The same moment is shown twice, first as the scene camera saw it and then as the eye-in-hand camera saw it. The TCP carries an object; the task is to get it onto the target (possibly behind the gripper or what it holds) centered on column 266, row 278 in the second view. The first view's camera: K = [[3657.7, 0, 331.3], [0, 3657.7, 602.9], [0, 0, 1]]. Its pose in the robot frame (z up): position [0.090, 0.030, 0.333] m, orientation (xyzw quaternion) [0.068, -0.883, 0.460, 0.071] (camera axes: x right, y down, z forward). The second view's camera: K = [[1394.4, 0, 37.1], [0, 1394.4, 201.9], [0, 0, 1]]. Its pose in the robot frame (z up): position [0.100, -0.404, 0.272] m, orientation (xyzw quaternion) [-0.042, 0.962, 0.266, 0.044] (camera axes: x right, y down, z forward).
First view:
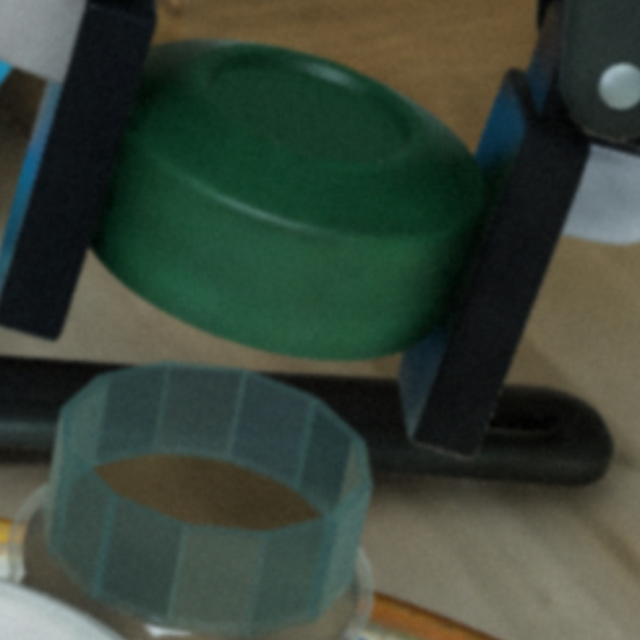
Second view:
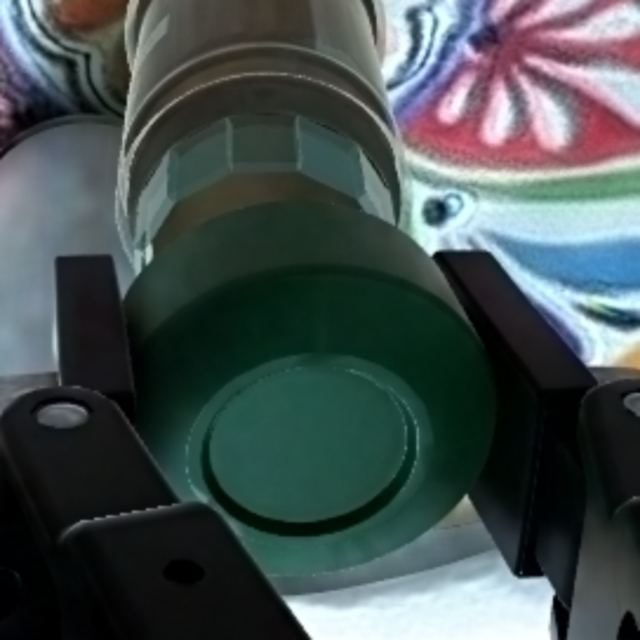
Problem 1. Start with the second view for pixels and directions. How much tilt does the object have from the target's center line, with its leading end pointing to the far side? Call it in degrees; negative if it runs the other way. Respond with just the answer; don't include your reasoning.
1

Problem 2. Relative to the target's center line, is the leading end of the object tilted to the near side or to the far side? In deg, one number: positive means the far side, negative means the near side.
1

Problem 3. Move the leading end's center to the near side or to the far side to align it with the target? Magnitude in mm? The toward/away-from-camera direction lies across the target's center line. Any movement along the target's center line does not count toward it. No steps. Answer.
Far side, 4.0 mm

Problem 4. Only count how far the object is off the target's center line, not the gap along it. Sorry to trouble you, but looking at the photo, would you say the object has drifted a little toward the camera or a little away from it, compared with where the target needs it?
toward

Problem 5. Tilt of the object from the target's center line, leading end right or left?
Left
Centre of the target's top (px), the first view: x=217, y=445
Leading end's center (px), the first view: x=260, y=259
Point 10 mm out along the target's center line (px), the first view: x=233, y=368
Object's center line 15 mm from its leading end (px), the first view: x=300, y=136
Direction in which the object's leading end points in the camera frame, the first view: [-0.29, 0.80, 0.52]
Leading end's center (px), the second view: x=282, y=351
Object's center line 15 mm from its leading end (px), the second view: x=303, y=432
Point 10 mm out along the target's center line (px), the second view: x=269, y=323
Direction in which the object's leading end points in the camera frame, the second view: [0.00, -0.48, 0.88]
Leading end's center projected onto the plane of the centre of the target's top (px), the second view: x=275, y=251
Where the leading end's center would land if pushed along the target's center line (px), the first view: x=225, y=426

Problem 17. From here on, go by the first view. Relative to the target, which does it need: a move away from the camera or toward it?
toward

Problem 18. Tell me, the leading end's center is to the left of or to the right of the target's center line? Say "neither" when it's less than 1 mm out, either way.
neither
